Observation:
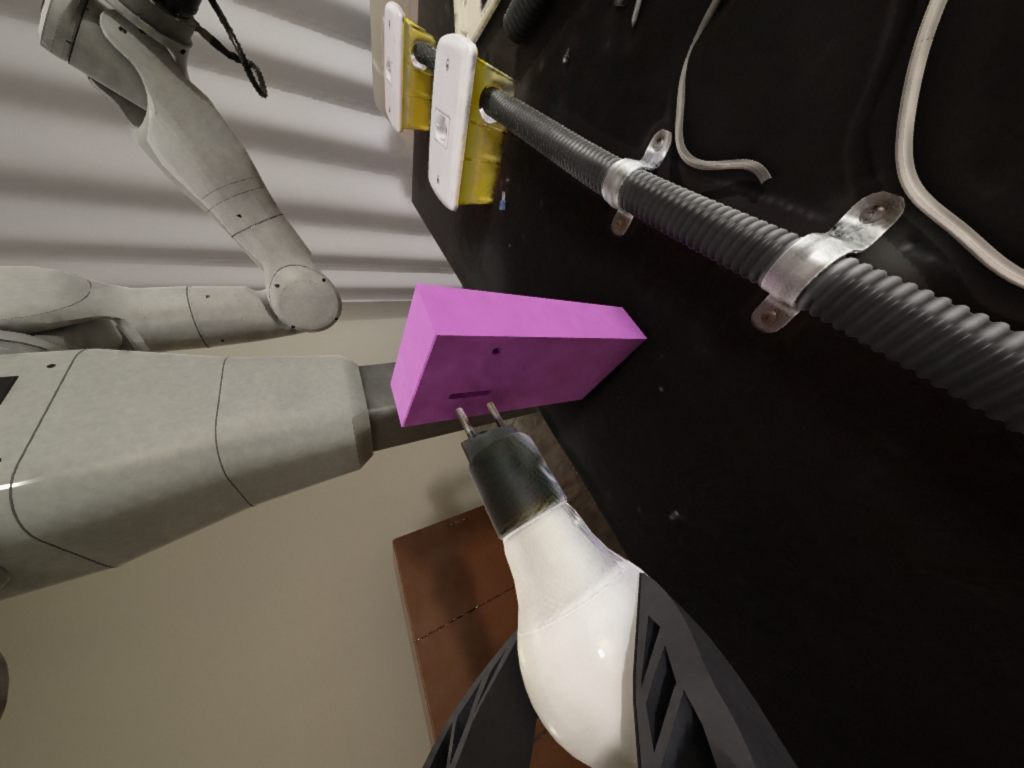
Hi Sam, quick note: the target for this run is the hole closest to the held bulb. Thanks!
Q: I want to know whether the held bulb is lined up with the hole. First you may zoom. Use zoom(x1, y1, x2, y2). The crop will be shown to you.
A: zoom(370, 330, 600, 560)
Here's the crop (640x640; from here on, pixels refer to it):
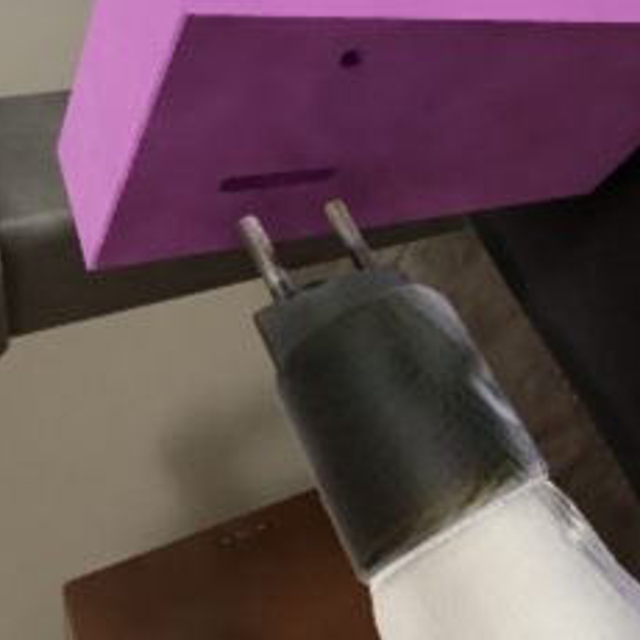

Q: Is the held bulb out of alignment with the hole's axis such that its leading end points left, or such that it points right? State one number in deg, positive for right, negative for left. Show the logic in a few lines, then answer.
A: Leading end at (290, 212)
50 mm back along its center line: (417, 457)
If it were straight, that would be at (393, 471)
The difference has a component of 27.5 px right
At about 6.23 px/mm, that's 27.5 / 6.23 = 4.4 mm
Its rear end leans asin(4.4 / 50) = 5° that way, so its leading end points left
Answer: -5

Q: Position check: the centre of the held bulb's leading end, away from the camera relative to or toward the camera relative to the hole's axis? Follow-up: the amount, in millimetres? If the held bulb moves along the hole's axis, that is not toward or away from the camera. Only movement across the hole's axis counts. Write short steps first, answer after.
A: Leading end at (290, 212), hole at (280, 179)
Gap along the axis ≈ 3.5 mm
Pushed straight in, it lands at (284, 196)
Its miss has a component of 17.7 px away from the camera
Scale that way ≈ 2.44 px/mm
Offset = 17.7 / 2.44 = 7.3 mm
Answer: 7.3 mm away
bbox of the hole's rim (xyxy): [219, 167, 336, 192]
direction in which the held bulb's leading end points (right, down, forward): [-0.47, -0.76, 0.45]
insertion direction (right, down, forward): [-0.39, -0.81, 0.44]
